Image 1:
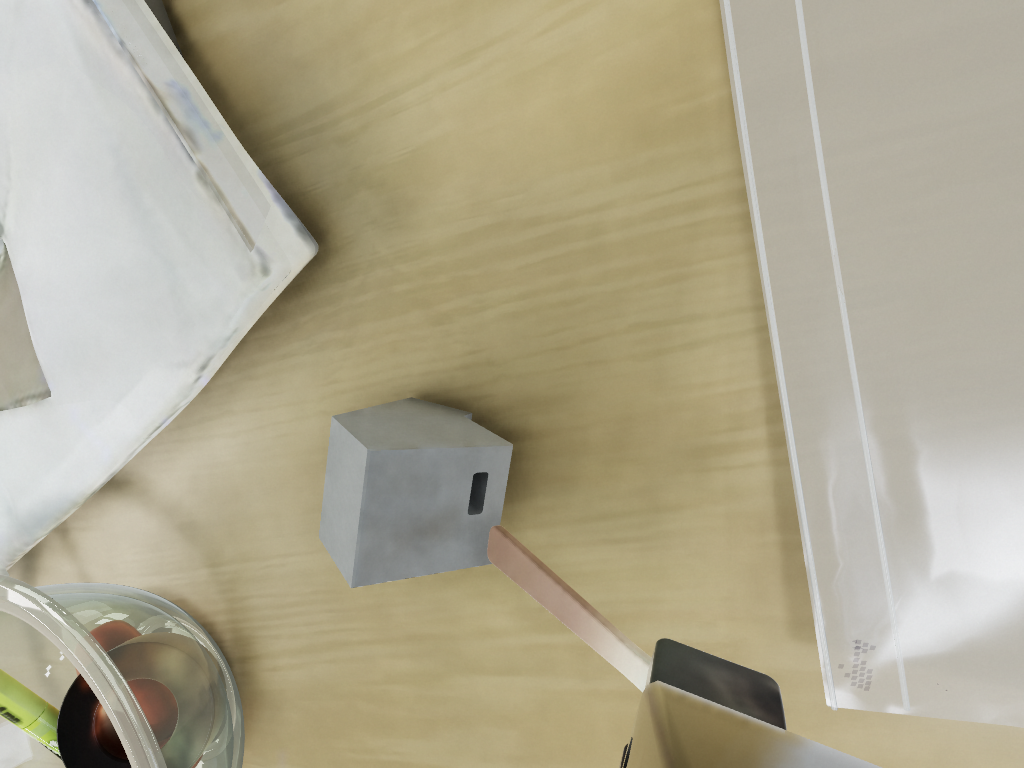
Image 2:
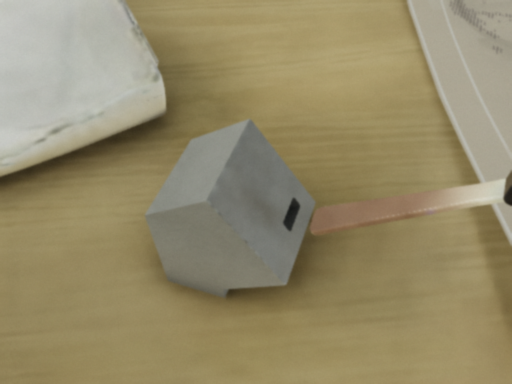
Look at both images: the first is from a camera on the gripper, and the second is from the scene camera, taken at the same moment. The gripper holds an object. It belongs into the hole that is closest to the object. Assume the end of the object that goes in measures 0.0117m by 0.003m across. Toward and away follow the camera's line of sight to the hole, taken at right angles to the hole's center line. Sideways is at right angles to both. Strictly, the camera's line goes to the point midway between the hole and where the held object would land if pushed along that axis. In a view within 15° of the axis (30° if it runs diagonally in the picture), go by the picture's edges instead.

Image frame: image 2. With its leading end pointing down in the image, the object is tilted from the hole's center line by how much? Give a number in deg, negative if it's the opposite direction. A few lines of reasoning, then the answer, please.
Leading end at (313, 222)
50 mm back along its center line: (446, 199)
If it were straight, that would be at (447, 200)
The difference has a component of 0.7 px up in the image
At about 3.26 px/mm, that's 0.7 / 3.26 = 0.2 mm
Its back end leans asin(0.2 / 50) = 0° that way
Answer: 0
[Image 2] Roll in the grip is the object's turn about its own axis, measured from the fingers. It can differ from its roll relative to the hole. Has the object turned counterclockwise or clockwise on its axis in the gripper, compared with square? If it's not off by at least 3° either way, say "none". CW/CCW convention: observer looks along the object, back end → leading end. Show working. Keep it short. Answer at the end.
Across its leading end, its midline runs from (309, 233) to (316, 210)
Square in the fingers, that would run from (309, 233) to (316, 211)
So it's rolled about 1° counterclockwise
Answer: none
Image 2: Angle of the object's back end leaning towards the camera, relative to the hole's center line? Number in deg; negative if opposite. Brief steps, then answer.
If it were straight, the object would be seen about 56° from end-on
It's seen about 56° from end-on
Its back end leans 56 - 56 = 0°
Answer: 0
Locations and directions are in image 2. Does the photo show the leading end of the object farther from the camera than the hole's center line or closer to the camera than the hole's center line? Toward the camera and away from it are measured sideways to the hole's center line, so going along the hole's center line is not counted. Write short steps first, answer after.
Image 2: leading end at (313, 222), hole at (291, 214)
Image 1: leading end at (491, 539), hole at (478, 493)
Let g be the gap along the axis, d the offset away from image 2's camera, and s the offset downward in image 2
s ≈ 4.4 mm
In image 2 it looks 7.2 mm out along the axis: 0.81 g + 0.59 d - 0.01 s = 7.2
In image 1 it looks 8.4 mm across the axis (down is positive): -0.99 d + 0.17 s = 8.4
Solving: g = 14.6 mm, d = -7.7 mm
Answer: Closer
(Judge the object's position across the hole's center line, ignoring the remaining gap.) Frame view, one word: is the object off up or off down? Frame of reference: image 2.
down
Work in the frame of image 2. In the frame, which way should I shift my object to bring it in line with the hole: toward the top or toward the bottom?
top
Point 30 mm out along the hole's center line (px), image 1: (531, 534)
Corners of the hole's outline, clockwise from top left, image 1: (473, 472), (488, 471), (482, 513), (467, 515)
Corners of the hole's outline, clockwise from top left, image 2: (293, 196), (300, 205), (290, 232), (282, 223)
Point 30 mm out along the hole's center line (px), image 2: (357, 202)
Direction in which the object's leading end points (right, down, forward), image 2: [-0.75, 0.18, 0.64]
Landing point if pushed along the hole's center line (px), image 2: (282, 227)
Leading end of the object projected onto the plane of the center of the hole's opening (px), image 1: (467, 519)
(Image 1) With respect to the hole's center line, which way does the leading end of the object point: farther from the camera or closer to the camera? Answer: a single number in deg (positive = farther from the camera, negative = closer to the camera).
0
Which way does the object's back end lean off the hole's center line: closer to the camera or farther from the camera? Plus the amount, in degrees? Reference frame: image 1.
0°
